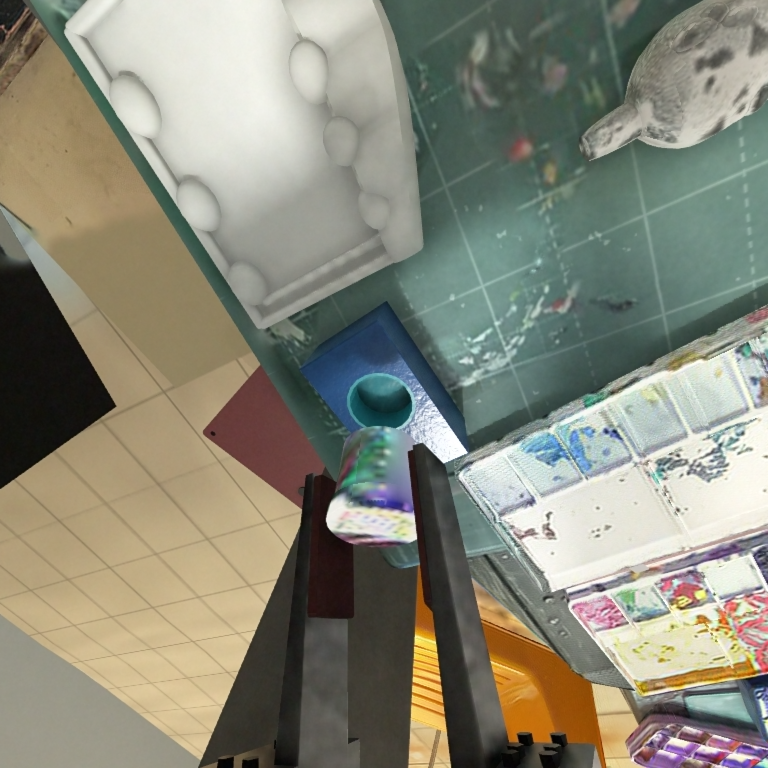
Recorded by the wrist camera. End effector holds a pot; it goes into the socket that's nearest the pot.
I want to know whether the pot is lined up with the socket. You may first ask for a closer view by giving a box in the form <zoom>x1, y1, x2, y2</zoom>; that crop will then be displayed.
<zoom>290, 330, 580, 620</zoom>
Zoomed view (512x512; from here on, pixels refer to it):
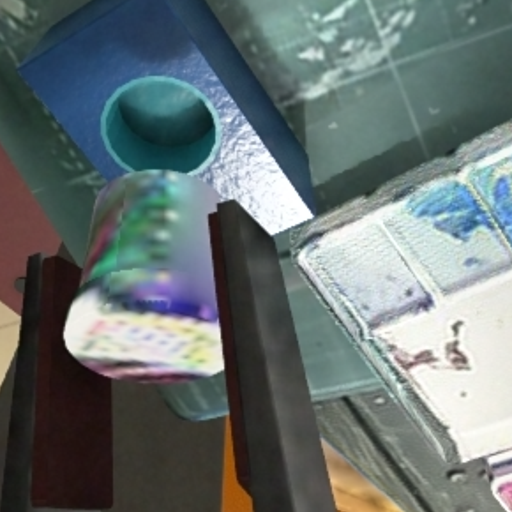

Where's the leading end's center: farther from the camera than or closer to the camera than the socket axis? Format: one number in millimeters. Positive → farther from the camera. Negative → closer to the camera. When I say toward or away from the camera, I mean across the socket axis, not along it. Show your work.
Leading end at (159, 210), socket at (160, 131)
Gap along the axis ≈ 44.4 mm
Pushed straight in, it lands at (180, 114)
Its miss has a component of 21.3 px closer to the camera
Scale that way ≈ 3.08 px/mm
Offset = 21.3 / 3.08 = 6.9 mm
=> -6.9

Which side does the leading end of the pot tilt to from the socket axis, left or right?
Left

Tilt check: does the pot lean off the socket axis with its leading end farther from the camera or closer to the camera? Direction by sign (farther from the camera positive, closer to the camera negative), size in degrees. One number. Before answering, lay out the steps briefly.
If it were straight, the pot would be seen about 38° from end-on
It's seen about 54° from end-on
Its rear end leans 54 - 38 = 16° farther from the camera, so its leading end points closer to the camera
=> -16
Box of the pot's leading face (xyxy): [95, 169, 222, 245]
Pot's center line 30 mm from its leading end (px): (153, 344)
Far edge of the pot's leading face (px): (146, 245)
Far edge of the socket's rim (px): (149, 176)
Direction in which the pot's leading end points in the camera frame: [0.03, -0.70, 0.72]
